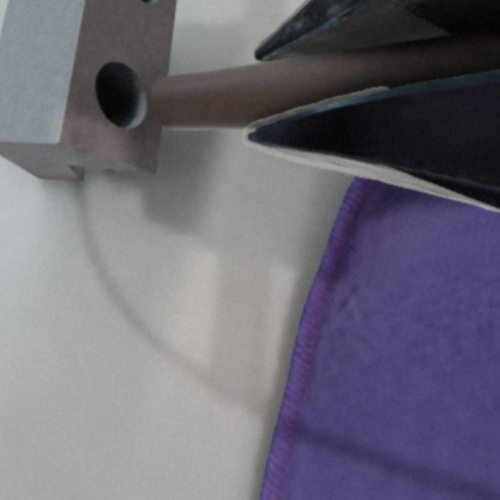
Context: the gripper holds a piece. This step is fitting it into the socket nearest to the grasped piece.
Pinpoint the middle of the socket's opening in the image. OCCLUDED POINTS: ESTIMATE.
[123, 95]
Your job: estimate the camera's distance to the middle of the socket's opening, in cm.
8.3 cm
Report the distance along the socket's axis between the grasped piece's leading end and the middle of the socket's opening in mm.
6.0 mm
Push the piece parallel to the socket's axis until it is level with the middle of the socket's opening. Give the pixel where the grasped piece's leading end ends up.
[146, 105]
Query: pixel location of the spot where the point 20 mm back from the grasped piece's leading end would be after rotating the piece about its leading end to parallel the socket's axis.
[262, 96]
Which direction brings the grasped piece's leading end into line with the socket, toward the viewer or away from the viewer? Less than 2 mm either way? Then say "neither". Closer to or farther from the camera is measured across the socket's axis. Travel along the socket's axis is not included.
toward
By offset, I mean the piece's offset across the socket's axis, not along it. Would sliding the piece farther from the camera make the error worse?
Yes
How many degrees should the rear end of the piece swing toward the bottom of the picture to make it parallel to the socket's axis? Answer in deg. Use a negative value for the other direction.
0
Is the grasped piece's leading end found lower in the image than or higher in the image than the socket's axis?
lower
